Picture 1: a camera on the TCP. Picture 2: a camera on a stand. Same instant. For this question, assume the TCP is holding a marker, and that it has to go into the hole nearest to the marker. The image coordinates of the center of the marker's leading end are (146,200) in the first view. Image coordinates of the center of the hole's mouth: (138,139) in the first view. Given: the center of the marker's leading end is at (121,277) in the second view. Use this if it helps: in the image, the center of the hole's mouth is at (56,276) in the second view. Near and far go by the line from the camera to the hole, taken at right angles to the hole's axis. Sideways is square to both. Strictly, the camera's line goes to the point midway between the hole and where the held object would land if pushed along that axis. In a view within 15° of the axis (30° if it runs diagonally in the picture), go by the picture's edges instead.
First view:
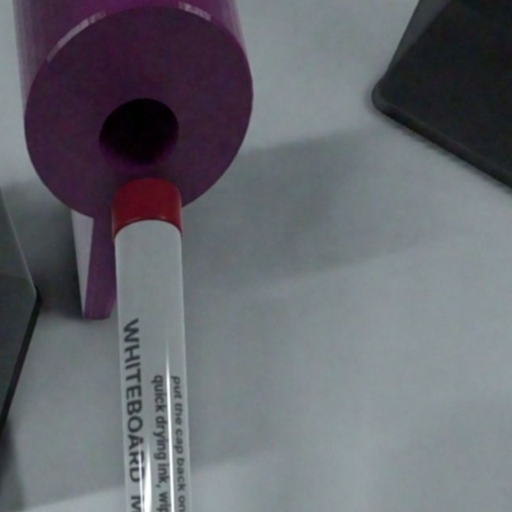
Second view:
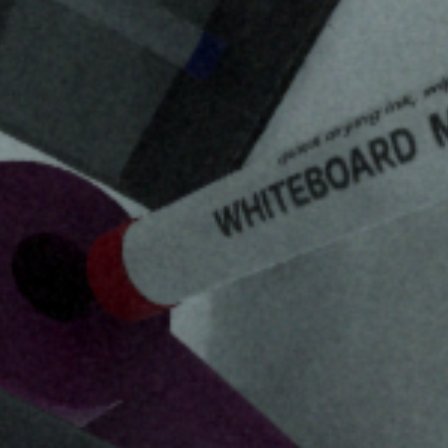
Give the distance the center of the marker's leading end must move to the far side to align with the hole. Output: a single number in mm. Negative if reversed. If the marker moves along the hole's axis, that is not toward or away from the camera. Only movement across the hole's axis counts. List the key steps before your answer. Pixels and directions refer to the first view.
The first view: leading end at (146,200), hole at (138,139)
The second view: leading end at (121,277), hole at (56,276)
Let g be the gap along the axis, d the offset away from the first view's camera, and s the offset to the right in the first view
s ≈ -0.3 mm
In the first view it looks 9.3 mm out along the axis: 0.68 g + 0.73 d = 9.3
In the second view it looks 6.2 mm across the axis (down is positive): 0.85 d - 0.53 s = 6.2
Solving: g = 6.0 mm, d = 7.1 mm
Final answer: -7.1

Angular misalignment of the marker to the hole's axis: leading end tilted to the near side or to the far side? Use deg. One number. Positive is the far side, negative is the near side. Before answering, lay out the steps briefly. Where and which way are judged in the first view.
If it were straight, the marker would be seen about 48° from end-on
It's seen about 58° from end-on
Its back end leans 58 - 48 = 10° to the far side, so its leading end points to the near side
Final answer: -10

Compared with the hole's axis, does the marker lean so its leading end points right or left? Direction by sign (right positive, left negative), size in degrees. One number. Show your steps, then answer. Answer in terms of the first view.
Leading end at (146,200)
50 mm back along its center line: (156,465)
If it were straight, that would be at (183,455)
The difference has a component of 28.6 px left
At about 5.64 px/mm, that's 28.6 / 5.64 = 5.1 mm
Its back end leans asin(5.1 / 50) = 6° that way, so its leading end points right
Final answer: 6

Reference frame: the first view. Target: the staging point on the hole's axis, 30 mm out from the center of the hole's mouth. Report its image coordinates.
(161,293)

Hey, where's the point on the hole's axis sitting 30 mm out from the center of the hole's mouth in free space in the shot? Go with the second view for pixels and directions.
(175,167)

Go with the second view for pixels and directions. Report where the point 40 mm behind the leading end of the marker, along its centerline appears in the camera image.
(347,178)

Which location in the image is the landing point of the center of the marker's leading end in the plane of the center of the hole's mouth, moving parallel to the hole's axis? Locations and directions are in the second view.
(100,295)

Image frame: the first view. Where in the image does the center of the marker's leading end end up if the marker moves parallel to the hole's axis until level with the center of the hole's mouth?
(142,173)
